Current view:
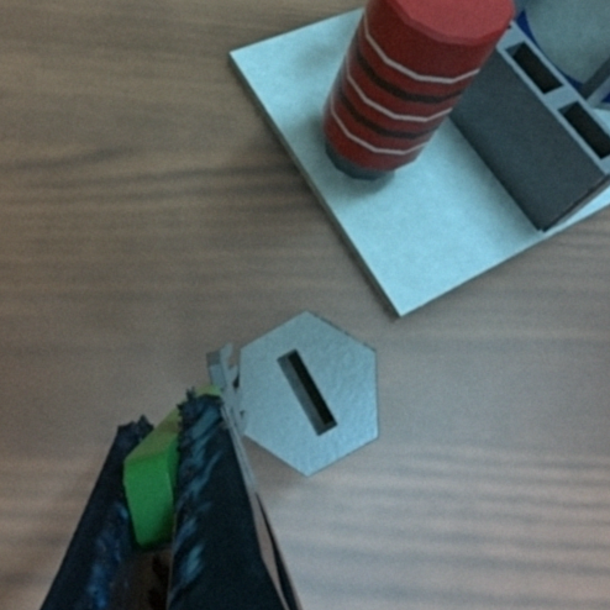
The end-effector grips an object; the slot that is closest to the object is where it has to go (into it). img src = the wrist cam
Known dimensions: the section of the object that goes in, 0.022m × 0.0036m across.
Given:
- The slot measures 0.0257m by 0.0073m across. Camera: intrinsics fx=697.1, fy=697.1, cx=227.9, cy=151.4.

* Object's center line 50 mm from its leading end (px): (213, 412)
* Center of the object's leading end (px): (234, 379)
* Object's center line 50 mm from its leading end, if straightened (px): (189, 394)
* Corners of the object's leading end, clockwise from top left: (219, 345), (231, 342), (249, 414), (237, 417)
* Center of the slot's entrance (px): (306, 391)

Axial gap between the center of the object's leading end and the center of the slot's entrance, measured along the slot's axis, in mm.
Unclear when looking along the axis: probably 16 to 40 mm. A side view would help.
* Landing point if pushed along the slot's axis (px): (247, 375)

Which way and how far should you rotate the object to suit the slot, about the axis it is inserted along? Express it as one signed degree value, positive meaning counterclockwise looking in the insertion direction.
+15°

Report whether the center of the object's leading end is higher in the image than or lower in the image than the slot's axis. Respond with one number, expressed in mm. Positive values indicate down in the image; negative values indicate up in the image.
-4
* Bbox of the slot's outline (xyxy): [275, 347, 338, 437]

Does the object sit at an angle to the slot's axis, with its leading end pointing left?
Yes

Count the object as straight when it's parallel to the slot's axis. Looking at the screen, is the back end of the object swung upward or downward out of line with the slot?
downward
